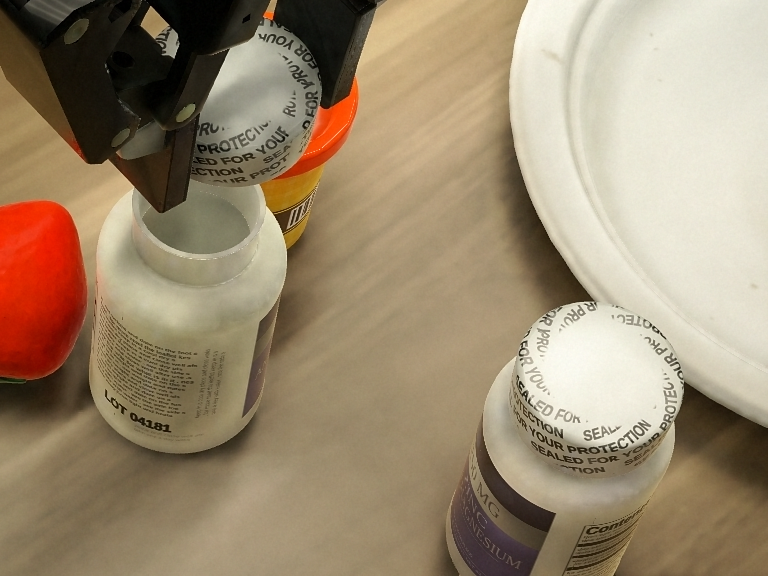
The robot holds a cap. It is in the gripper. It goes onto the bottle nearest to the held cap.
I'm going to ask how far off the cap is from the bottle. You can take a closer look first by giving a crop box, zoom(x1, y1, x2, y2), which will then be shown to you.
zoom(70, 20, 390, 340)
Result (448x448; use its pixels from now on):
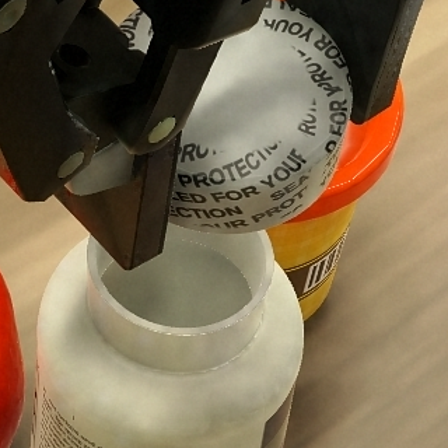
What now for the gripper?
Move the cap 0.4 cm left and 0.2 cm toward the camera. Then guide it straight on.
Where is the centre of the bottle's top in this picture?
(181, 257)
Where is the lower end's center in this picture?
(220, 140)
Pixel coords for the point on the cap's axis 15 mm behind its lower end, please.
(227, 85)
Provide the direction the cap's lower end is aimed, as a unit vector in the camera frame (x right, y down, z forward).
[-0.14, 0.52, 0.84]
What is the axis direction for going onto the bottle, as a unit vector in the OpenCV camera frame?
[-0.14, 0.54, 0.83]
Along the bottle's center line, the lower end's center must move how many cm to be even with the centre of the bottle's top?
3.1 cm
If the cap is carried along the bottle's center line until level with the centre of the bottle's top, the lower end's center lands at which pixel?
(204, 252)
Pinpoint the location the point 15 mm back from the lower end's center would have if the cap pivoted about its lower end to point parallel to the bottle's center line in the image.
(228, 83)
